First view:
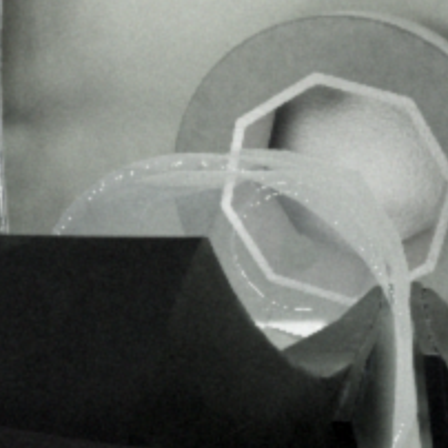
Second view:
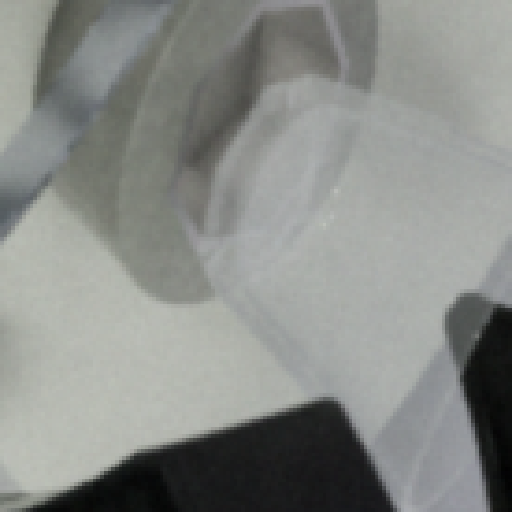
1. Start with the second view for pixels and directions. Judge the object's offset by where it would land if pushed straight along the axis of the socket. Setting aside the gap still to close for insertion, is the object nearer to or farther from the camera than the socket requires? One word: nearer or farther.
nearer
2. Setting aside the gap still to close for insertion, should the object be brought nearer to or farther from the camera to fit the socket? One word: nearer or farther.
farther
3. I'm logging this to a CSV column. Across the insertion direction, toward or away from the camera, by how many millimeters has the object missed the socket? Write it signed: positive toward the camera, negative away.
9.2
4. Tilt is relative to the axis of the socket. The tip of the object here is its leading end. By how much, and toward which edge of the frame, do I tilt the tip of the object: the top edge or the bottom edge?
7° toward the top edge
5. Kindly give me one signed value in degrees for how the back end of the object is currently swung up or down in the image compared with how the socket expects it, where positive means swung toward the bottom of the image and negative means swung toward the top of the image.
-7°
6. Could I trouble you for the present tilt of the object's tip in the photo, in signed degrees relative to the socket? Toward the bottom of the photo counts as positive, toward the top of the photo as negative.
+7°
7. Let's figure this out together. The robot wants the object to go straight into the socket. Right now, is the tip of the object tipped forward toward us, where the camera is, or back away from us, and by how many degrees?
Forward toward us, 3 degrees.
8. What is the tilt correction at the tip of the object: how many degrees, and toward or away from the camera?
3° away from the camera
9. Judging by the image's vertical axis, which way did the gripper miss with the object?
Down
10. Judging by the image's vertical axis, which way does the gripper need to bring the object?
Up
